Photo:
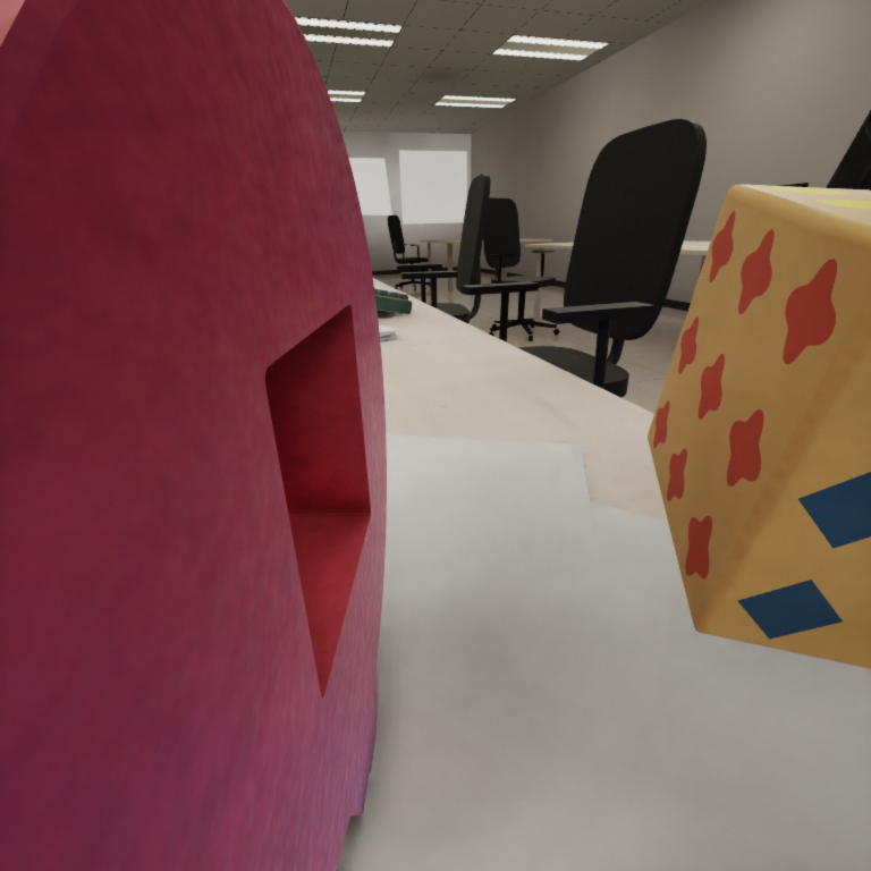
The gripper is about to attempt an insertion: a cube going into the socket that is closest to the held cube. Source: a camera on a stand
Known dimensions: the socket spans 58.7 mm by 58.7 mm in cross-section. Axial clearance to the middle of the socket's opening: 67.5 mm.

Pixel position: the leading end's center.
(710, 387)

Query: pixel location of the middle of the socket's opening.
(339, 471)

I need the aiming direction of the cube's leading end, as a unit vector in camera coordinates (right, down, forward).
[-0.97, -0.15, 0.19]

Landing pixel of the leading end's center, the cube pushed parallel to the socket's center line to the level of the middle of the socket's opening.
(319, 395)

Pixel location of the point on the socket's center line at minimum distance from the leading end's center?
(673, 465)

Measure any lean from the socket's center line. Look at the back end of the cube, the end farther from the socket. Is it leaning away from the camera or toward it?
Toward it

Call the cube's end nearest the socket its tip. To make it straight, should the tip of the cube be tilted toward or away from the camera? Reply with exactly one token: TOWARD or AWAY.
TOWARD

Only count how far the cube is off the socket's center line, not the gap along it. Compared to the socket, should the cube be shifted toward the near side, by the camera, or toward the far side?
Toward the far side, 13.4 mm.

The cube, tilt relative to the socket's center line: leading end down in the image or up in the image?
Up

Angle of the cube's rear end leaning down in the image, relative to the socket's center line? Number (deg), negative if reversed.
10

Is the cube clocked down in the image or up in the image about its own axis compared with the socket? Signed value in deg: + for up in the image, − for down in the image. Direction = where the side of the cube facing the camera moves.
-9

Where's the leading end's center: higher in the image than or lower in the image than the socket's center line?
Higher

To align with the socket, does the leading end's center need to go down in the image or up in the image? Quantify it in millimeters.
Down, 14.3 mm
